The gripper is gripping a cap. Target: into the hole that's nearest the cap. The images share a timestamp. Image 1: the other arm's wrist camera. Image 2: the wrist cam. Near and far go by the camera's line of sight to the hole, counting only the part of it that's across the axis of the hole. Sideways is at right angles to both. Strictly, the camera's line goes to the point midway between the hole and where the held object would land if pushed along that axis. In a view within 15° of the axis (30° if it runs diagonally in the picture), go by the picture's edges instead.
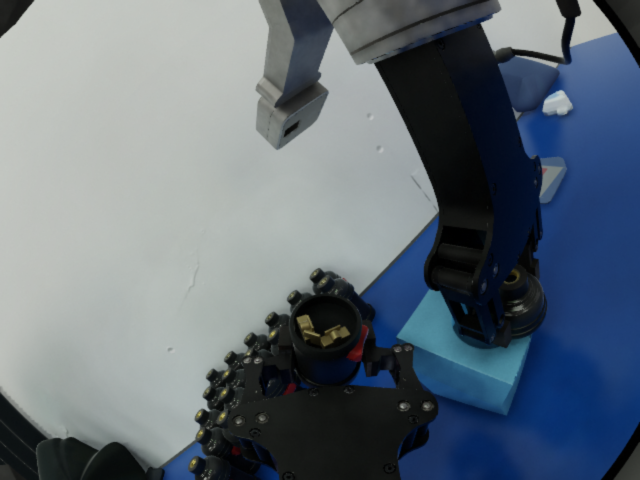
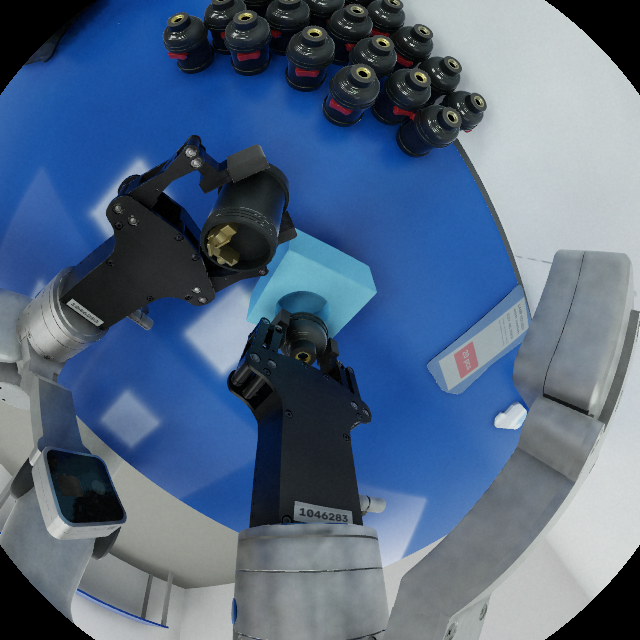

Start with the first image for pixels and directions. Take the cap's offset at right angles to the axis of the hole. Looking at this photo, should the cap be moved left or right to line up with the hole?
It should be moved left.
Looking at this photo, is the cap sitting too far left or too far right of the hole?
It's sitting too far right.
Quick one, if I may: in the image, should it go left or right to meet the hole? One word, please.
left
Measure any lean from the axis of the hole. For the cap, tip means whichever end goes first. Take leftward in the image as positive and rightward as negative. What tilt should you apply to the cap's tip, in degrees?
14°
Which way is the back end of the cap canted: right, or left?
It's canted left.
